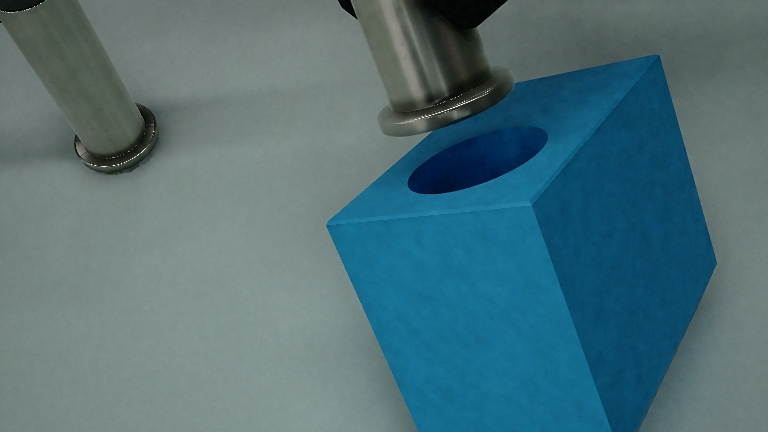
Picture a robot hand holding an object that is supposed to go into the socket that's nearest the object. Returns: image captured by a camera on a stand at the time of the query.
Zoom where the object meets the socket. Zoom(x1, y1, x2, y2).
zoom(350, 30, 620, 300)
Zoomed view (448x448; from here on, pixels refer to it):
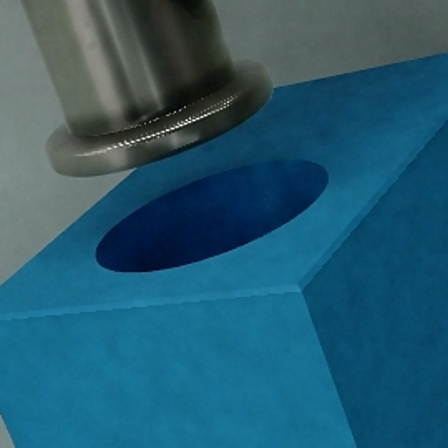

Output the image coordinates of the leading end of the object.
(162, 130)

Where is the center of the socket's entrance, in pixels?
(209, 213)

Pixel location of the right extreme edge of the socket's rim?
(326, 169)

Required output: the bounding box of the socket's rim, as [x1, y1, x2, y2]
[95, 160, 327, 272]

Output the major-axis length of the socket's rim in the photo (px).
247 px

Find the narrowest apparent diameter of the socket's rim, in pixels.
77 px

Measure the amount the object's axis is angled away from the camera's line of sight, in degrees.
77 degrees

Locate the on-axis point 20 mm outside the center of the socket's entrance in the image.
(149, 51)

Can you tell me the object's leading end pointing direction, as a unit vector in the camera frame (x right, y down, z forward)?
[0.35, 0.88, 0.32]

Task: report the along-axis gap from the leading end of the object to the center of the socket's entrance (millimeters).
11.3 mm

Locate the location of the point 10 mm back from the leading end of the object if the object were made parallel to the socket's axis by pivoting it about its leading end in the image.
(130, 46)

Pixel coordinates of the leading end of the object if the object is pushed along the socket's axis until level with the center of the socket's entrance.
(196, 221)
